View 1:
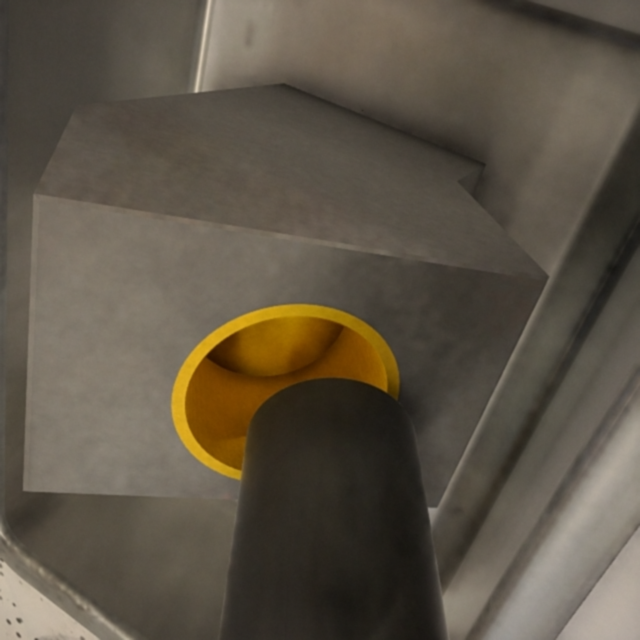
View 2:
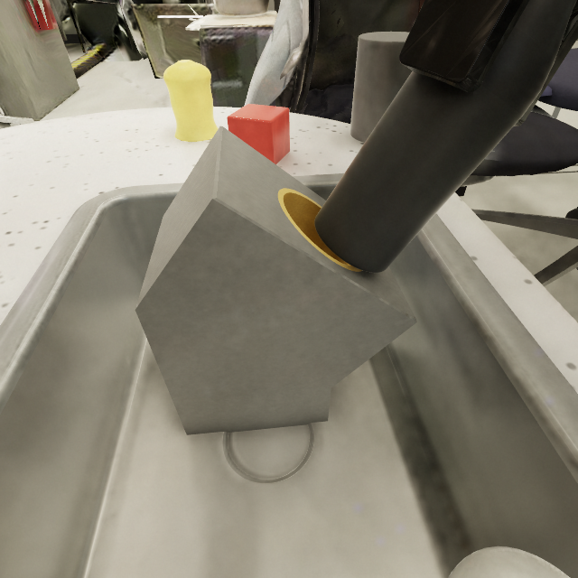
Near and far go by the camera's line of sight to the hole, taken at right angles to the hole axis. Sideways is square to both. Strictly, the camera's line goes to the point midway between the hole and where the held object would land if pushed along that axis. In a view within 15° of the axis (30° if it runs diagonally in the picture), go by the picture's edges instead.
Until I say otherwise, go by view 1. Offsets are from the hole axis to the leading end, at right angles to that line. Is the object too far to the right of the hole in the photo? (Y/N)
Y
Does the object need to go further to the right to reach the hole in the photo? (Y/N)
N
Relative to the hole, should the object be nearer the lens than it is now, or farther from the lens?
Nearer
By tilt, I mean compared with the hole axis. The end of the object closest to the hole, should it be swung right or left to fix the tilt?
It should be swung left.
